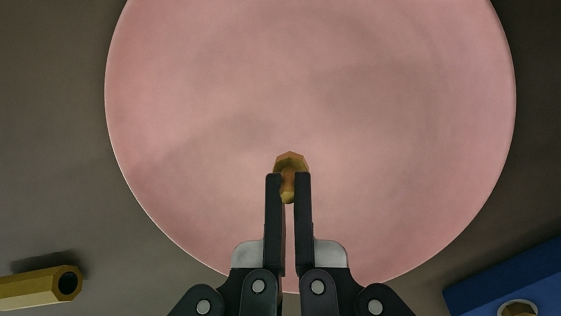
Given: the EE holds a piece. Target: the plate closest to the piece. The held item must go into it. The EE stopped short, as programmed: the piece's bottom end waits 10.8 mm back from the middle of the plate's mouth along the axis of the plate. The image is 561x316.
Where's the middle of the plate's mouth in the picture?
(294,142)

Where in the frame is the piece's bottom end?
(290,167)

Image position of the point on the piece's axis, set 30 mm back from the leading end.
(287,196)

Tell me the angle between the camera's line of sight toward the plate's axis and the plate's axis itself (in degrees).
22°

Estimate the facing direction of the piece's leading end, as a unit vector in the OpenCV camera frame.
[0.07, -0.35, 0.93]

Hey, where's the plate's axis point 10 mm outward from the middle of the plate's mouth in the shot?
(292,150)

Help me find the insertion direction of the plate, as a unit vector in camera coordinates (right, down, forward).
[0.15, -0.40, 0.91]

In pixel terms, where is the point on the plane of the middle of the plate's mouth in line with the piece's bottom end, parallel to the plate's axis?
(293,157)

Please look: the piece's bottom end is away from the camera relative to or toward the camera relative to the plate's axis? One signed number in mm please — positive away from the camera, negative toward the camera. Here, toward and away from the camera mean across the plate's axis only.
+8

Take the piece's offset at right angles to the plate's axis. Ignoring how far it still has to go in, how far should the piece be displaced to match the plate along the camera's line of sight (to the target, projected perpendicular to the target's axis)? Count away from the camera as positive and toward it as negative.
-8 mm

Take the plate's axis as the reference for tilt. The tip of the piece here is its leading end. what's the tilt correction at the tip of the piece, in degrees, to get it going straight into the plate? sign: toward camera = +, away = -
+4°

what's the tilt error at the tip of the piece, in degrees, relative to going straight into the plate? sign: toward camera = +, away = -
-4°

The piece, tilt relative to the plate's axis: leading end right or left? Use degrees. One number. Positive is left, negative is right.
+4

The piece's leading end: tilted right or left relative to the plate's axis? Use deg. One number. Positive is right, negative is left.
-4
